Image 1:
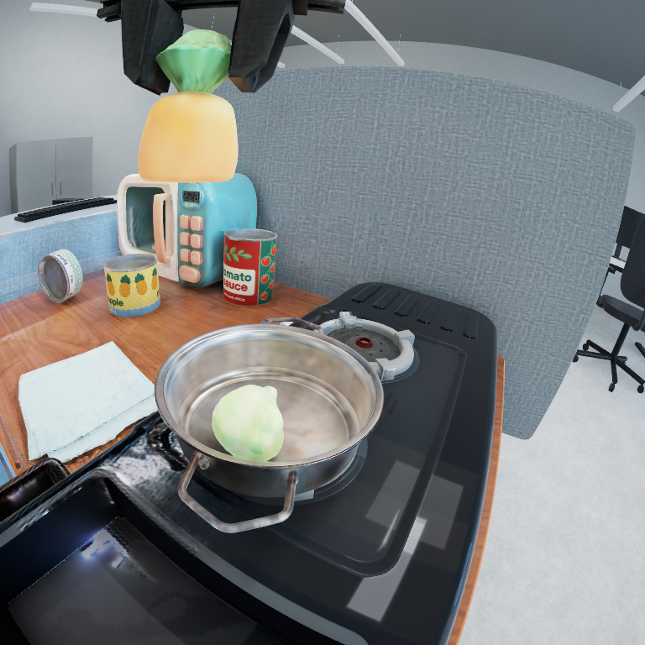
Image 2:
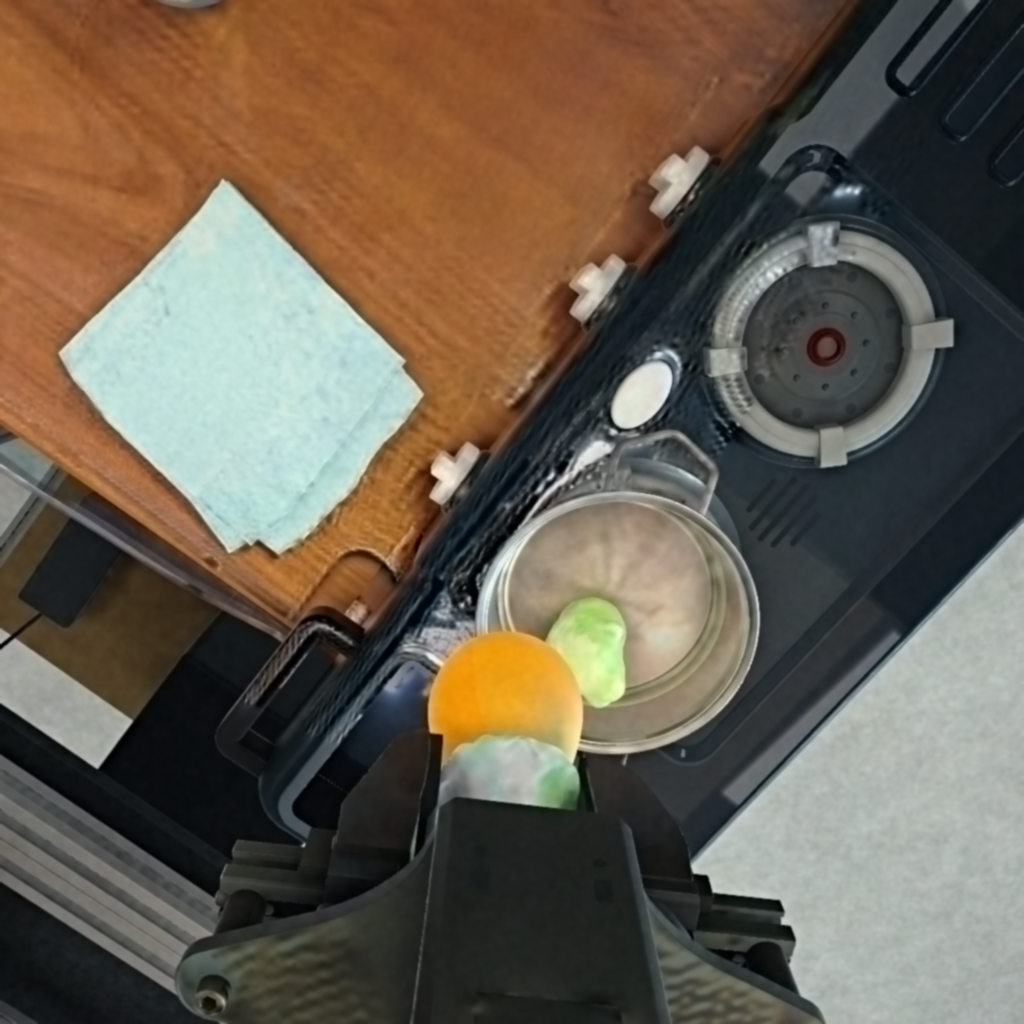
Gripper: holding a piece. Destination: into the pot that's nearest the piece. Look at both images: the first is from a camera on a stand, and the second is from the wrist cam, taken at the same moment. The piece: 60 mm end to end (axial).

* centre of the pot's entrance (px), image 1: (270, 376)
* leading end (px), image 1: (186, 179)
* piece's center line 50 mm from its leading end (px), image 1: (200, 56)
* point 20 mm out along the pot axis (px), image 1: (272, 336)
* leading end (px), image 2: (505, 693)
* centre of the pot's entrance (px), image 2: (617, 628)
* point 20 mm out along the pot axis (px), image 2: (623, 652)
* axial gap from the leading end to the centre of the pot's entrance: 79.4 mm
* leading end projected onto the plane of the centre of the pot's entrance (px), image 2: (510, 586)
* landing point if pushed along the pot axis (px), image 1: (190, 355)
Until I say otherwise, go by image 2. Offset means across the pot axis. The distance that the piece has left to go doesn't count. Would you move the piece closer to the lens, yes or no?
No
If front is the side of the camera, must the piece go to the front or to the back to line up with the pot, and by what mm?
To the back, 19.9 mm.
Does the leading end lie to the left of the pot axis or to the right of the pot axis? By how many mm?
left, 35.5 mm
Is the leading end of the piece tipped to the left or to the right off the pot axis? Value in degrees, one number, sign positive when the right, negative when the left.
-1
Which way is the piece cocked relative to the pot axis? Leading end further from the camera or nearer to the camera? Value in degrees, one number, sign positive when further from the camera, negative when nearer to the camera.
-1
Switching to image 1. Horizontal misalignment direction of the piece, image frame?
left
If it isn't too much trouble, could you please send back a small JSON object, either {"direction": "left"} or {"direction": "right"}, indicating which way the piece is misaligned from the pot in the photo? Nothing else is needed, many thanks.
{"direction": "left"}
